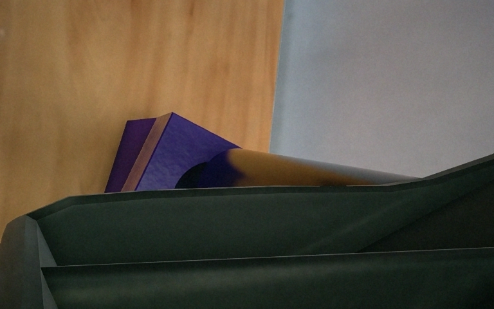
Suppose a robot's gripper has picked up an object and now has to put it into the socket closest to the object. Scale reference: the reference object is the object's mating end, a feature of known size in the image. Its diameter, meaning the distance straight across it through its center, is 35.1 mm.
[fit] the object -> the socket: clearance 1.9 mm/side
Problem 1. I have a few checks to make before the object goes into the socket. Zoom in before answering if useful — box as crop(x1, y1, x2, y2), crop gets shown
crop(130, 90, 330, 290)
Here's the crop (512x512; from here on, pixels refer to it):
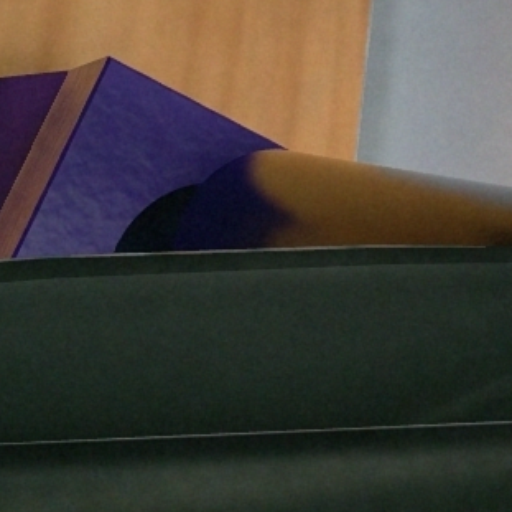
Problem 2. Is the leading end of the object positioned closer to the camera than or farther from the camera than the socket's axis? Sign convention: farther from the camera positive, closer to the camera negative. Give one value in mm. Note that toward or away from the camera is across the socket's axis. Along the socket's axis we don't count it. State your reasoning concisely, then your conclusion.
Leading end at (272, 250), socket at (213, 292)
Gap along the axis ≈ 8.3 mm
Pushed straight in, it lands at (256, 248)
Its miss has a component of 31.4 px farther from the camera
Scale that way ≈ 5.35 px/mm
Offset = 31.4 / 5.35 = 5.9 mm
=> +5.9
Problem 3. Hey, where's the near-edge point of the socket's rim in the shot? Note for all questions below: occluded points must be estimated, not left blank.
(108, 267)
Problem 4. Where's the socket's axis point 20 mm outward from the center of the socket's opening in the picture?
(249, 303)
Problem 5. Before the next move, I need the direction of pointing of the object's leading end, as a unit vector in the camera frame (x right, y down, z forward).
[-0.33, -0.06, 0.94]
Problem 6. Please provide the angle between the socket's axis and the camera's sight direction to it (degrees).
18°
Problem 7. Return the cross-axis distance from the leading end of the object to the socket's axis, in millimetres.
11.1 mm
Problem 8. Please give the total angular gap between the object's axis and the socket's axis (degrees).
4°
